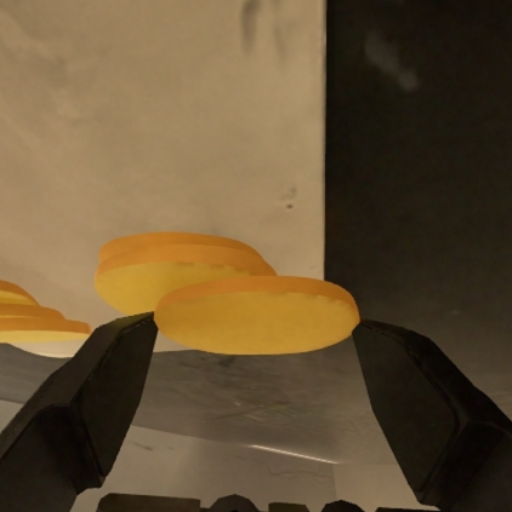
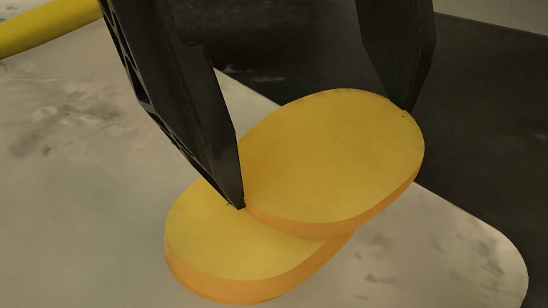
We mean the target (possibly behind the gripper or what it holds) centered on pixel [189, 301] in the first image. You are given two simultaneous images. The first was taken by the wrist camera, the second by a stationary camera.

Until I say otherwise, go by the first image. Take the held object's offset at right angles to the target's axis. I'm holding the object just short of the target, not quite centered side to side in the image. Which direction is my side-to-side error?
Rightward.
